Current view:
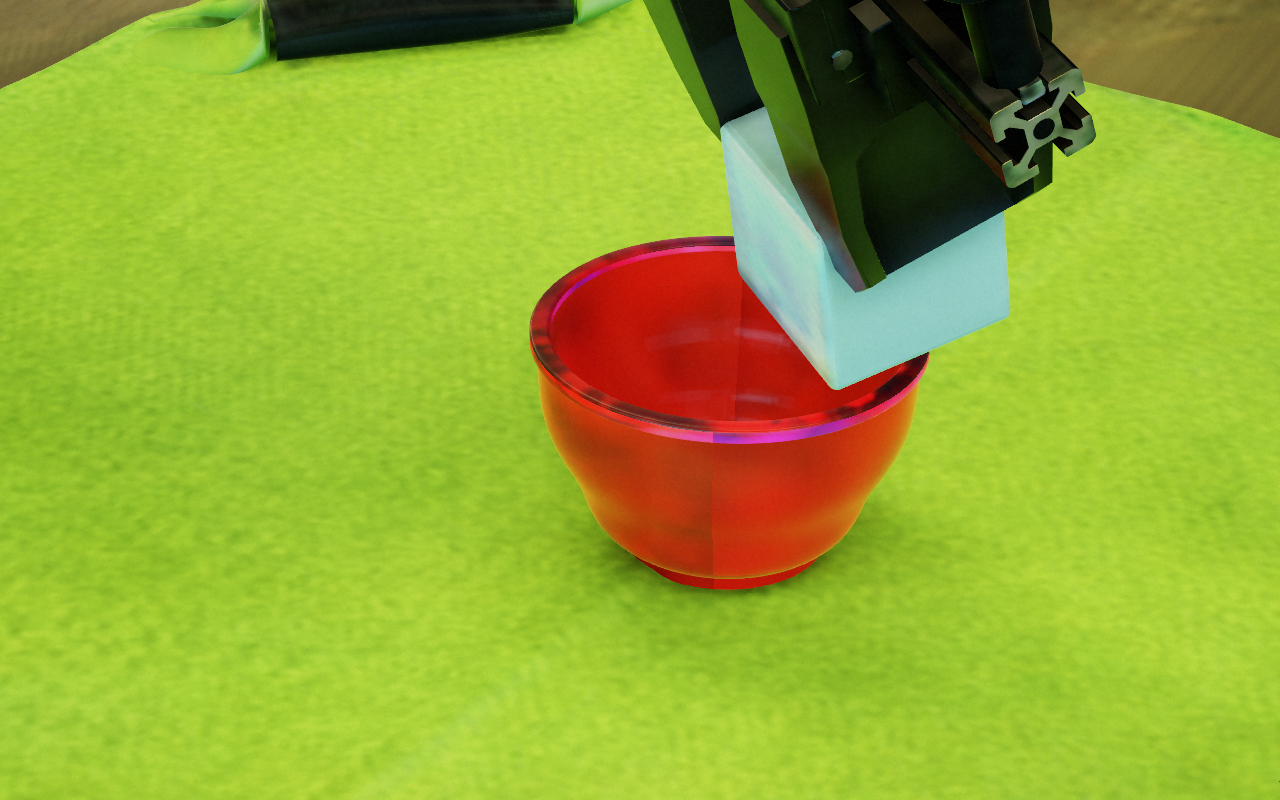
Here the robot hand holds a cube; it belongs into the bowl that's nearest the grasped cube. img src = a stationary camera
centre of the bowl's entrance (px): (729,328)
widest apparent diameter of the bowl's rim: 360 px
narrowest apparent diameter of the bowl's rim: 174 px
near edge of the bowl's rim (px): (722,419)
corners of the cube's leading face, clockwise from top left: (736,274), (910,202), (1014,320), (834,397)
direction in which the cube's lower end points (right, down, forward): [0.11, 0.72, 0.69]
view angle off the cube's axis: 48 degrees
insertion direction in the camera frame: [-0.02, 0.87, 0.50]
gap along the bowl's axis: 8.6 mm
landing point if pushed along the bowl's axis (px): (869,362)
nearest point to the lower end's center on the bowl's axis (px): (732,263)
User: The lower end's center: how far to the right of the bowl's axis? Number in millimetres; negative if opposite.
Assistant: 16.5
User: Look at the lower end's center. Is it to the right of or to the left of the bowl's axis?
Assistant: right
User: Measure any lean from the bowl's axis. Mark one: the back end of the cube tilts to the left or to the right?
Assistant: left
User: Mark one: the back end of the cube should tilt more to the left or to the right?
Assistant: right
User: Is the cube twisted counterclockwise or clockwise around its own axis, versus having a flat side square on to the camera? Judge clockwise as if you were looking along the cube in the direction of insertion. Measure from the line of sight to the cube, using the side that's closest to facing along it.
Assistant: counterclockwise
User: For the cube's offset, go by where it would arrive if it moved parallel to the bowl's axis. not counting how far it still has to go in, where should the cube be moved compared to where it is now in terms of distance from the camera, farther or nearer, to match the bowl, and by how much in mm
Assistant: farther, 6.6 mm
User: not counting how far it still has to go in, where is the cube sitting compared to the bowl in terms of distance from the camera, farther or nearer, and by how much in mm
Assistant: nearer, 6.6 mm
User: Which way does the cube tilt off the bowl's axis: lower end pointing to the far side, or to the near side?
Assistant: far side
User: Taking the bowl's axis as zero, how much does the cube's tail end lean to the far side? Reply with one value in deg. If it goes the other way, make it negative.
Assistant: -14
